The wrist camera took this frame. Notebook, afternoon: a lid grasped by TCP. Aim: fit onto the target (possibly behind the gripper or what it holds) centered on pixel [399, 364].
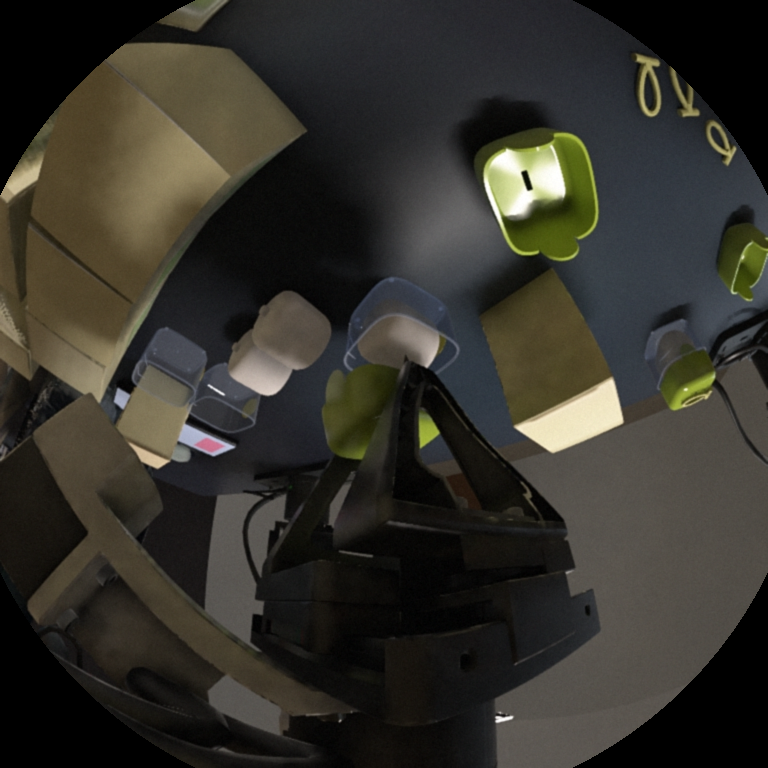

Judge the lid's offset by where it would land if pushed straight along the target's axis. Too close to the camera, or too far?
Too far.

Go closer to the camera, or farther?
Closer.

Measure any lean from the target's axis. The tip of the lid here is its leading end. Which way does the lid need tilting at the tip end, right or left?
Right

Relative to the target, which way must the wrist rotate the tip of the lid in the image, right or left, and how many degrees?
Right, 12 degrees

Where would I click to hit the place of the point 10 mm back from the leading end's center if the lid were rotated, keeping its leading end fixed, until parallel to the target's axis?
(375, 403)

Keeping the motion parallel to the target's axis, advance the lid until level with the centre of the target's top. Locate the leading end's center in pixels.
(375, 372)

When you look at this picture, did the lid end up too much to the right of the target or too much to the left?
left

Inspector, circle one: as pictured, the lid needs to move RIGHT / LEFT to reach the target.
Right

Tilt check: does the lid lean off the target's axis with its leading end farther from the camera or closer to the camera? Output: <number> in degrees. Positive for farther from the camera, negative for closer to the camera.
3

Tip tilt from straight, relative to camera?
3° away from the camera.

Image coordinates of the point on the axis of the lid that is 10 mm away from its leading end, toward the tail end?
(379, 402)

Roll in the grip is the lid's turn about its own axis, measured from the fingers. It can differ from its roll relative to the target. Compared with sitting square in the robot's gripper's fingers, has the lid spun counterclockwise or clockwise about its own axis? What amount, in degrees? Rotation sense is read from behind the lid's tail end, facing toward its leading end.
clockwise, 1°

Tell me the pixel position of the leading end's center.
(375, 384)

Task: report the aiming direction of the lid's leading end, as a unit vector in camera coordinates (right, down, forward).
[-0.20, -0.77, 0.60]

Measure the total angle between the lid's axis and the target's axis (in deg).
12°
